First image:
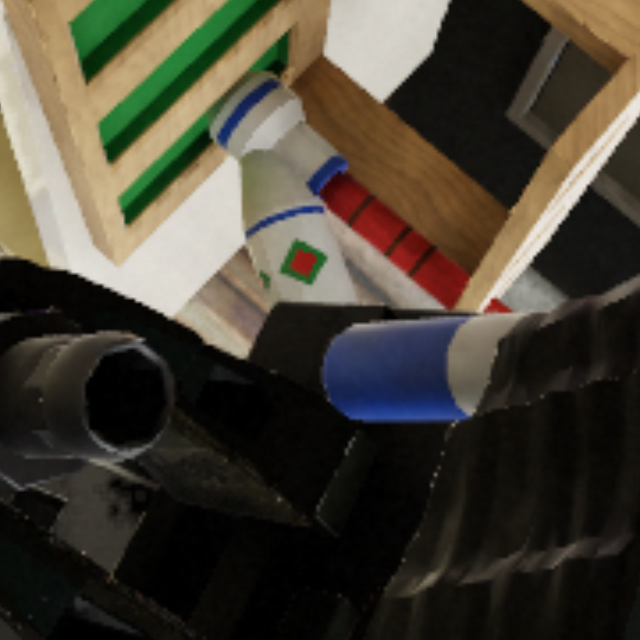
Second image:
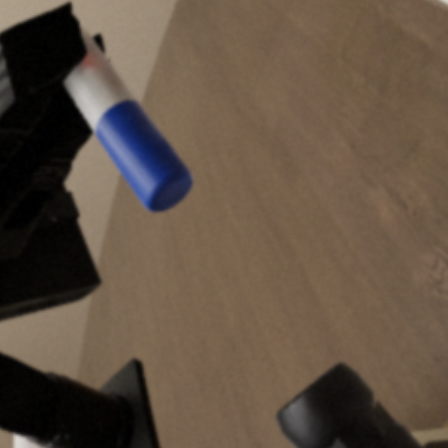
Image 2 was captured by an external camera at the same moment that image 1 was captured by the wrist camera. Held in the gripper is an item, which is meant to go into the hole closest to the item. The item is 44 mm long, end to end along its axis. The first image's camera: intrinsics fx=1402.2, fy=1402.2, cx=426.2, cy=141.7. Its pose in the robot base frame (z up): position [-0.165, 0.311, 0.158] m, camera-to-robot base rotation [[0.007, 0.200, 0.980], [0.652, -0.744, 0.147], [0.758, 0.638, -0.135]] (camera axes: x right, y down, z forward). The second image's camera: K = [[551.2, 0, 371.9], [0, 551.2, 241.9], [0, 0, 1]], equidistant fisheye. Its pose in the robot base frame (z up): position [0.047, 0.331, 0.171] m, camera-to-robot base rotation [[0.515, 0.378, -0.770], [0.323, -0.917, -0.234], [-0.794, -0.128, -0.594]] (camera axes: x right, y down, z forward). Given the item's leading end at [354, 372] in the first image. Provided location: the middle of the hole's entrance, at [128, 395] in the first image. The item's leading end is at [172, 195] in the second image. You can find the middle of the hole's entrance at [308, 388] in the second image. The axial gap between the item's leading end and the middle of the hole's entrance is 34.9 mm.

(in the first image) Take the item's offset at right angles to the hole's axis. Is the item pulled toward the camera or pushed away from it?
pushed
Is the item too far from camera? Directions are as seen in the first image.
Yes
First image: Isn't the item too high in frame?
Yes
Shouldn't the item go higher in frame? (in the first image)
No
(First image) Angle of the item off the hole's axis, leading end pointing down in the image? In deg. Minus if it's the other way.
0
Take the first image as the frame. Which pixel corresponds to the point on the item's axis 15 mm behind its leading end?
[467, 368]
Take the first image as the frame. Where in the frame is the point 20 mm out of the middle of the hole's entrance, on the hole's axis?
[239, 393]
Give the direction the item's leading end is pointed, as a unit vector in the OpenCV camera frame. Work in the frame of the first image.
[-0.68, 0.14, 0.72]
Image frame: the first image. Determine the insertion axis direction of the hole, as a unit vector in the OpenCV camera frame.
[-0.70, 0.14, 0.70]
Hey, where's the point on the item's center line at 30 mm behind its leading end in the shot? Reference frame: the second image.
[85, 71]
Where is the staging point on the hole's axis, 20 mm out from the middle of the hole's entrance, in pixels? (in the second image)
[222, 281]
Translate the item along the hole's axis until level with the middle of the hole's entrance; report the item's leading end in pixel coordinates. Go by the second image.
[317, 380]
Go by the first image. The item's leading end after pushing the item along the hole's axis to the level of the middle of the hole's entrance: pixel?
[144, 379]
